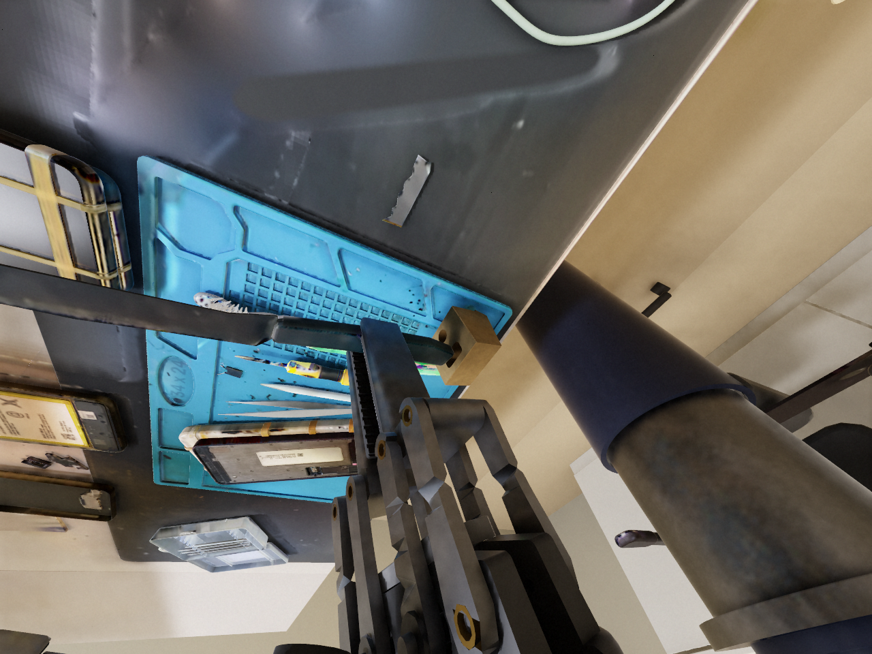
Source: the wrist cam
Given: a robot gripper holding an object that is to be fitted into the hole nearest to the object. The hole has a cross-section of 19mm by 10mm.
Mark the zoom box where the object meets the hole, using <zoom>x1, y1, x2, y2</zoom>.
<zoom>390, 310, 490, 410</zoom>
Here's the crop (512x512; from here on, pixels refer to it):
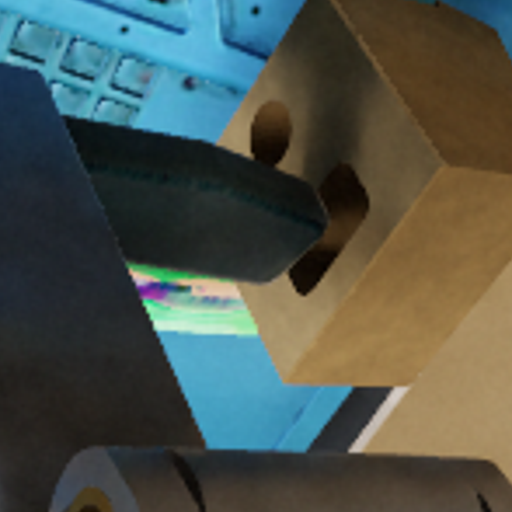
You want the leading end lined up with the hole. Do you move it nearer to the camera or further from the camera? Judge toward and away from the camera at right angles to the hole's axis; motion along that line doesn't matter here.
further
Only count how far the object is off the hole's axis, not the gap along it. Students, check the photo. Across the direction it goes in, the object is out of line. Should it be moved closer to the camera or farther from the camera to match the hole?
Farther
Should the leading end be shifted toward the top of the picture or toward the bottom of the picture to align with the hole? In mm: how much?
0 mm
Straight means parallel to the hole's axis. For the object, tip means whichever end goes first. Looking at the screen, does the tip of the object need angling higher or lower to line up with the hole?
Higher
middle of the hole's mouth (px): (322, 228)
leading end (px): (308, 228)
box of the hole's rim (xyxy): [279, 161, 369, 295]
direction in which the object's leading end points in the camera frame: [0.83, 0.19, 0.53]
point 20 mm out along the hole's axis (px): (199, 215)
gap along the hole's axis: 4 mm
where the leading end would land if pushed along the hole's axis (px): (331, 231)
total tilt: 3.5°
